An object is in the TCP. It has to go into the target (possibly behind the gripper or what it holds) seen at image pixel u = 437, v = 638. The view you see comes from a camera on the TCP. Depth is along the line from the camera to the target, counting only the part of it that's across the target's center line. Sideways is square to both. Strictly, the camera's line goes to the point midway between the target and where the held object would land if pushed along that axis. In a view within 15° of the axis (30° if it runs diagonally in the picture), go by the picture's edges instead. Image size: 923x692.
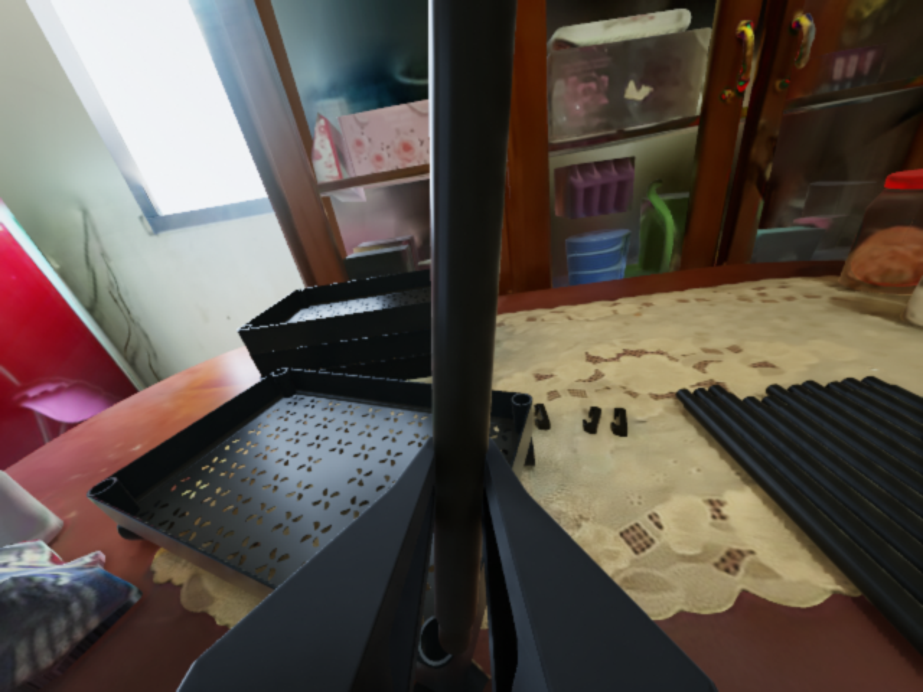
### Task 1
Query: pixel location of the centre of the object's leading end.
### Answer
x=455, y=635
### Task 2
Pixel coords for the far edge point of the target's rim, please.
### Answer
x=432, y=620
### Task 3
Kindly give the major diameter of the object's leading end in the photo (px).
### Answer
40
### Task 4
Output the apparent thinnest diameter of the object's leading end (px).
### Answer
33
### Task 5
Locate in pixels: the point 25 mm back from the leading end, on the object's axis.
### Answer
x=456, y=595
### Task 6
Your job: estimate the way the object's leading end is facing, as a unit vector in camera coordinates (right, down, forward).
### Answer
[-0.02, 0.93, 0.36]
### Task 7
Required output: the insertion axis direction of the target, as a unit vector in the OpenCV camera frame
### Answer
[0.14, 0.88, 0.45]
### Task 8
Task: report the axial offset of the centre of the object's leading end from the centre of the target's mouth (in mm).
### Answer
7.0
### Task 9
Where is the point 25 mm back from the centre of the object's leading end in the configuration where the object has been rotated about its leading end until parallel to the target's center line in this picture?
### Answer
x=445, y=603
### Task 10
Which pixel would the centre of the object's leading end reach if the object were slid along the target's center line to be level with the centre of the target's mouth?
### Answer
x=457, y=643
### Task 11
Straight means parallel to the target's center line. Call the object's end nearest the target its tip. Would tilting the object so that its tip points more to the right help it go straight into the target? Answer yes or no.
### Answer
yes
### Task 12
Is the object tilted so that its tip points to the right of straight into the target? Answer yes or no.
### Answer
no
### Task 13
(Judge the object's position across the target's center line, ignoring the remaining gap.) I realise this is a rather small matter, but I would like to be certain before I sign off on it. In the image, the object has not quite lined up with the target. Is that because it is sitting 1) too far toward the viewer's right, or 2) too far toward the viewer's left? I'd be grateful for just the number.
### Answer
1
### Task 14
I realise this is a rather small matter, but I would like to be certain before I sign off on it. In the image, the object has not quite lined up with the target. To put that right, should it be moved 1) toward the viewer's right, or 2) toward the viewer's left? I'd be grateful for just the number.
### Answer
2
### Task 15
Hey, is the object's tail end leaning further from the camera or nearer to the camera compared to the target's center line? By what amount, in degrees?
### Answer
1° further
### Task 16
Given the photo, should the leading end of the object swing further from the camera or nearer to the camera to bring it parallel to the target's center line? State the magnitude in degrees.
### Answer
1° further
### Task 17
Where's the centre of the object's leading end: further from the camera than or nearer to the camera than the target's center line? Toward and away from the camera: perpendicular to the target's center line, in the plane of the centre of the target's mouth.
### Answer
nearer
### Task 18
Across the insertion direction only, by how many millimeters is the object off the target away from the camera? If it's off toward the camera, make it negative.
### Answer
-5.6 mm
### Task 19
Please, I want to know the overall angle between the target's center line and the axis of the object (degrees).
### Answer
11
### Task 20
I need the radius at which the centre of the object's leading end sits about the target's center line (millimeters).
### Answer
8.9
